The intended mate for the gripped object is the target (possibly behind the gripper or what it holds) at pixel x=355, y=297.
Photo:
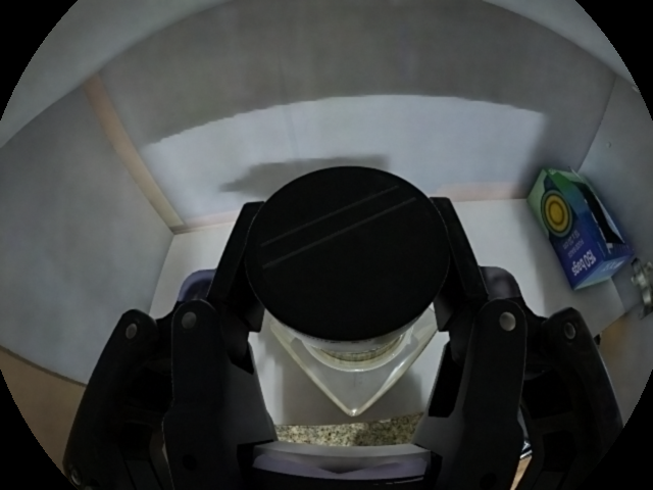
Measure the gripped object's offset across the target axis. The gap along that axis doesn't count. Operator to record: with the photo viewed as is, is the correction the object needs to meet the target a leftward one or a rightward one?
Rightward
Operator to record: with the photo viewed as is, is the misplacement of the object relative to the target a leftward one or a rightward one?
Leftward
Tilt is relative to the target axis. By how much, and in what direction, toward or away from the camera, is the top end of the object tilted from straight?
3° toward the camera
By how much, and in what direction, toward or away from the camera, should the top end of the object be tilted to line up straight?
3° away from the camera
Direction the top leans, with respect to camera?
Toward the camera.
